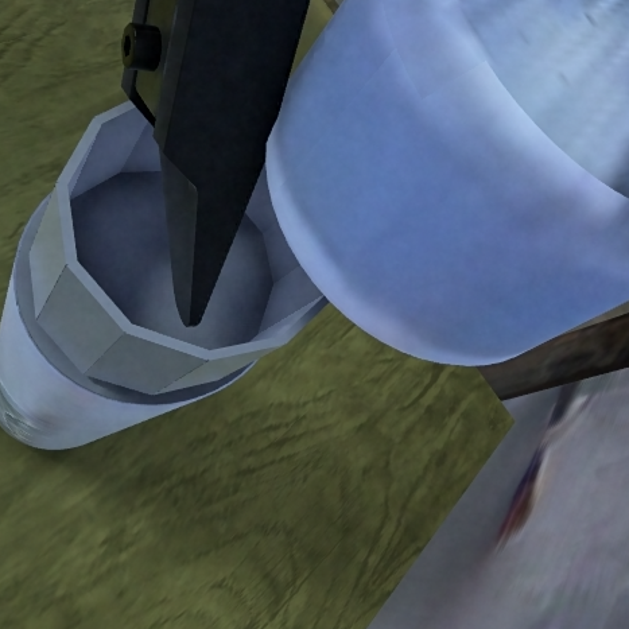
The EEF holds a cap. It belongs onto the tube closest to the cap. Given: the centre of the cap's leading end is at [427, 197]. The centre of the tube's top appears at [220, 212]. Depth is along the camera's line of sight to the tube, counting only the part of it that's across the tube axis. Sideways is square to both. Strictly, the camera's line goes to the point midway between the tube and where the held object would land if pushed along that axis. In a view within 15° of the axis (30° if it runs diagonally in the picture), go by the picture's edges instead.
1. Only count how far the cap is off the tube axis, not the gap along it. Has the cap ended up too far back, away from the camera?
Yes
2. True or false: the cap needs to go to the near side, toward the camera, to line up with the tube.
True
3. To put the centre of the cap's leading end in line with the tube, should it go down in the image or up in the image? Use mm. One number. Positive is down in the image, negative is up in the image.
-18.3
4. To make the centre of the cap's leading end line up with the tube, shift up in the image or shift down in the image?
up
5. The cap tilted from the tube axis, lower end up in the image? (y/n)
no
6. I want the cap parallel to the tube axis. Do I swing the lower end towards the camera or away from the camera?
away
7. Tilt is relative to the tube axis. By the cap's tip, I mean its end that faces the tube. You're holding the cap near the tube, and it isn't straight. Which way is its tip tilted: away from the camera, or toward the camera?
toward
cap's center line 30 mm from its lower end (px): [570, 73]
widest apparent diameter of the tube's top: 299 px
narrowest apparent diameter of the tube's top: 263 px
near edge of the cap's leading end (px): [323, 301]
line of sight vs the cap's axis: 47°
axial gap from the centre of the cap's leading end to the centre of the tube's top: 24.4 mm
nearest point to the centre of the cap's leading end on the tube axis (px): [283, 144]
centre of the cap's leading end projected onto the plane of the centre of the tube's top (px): [348, 250]
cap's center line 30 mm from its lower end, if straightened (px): [575, 98]
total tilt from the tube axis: 7°
